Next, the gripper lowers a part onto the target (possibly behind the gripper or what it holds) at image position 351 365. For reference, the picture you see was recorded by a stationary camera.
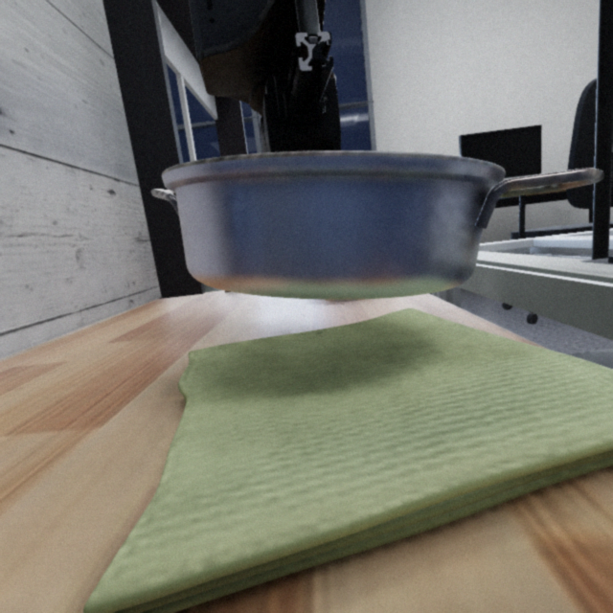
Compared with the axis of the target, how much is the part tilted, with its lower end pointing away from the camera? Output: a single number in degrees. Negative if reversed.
+2
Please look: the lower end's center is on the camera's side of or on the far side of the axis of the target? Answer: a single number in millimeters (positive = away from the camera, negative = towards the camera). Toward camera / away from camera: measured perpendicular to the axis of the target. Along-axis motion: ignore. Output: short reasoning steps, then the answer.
Lower end at (327, 275), target at (351, 365)
Gap along the axis ≈ 25.2 mm
Pushed straight on, it lands at (335, 348)
Its miss has a component of 19.2 px away from the camera
Scale that way ≈ 1.03 px/mm
Offset = 19.2 / 1.03 = 18.6 mm
Answer: +18.6
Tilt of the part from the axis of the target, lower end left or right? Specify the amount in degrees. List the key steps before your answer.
Lower end at (327, 275)
20 mm back along its center line: (328, 213)
If it were straight, that would be at (321, 213)
The difference has a component of 7.4 px right
At about 3.13 px/mm, that's 7.4 / 3.13 = 2.4 mm
Its upper end leans asin(2.4 / 20) = 7° that way, so its lower end points left
Answer: Left, 7°
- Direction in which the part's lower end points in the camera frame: [0.00, 0.97, 0.22]
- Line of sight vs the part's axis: 82°
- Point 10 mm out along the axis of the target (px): (348, 332)
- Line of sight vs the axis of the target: 70°
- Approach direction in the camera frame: [0.12, 0.98, 0.18]
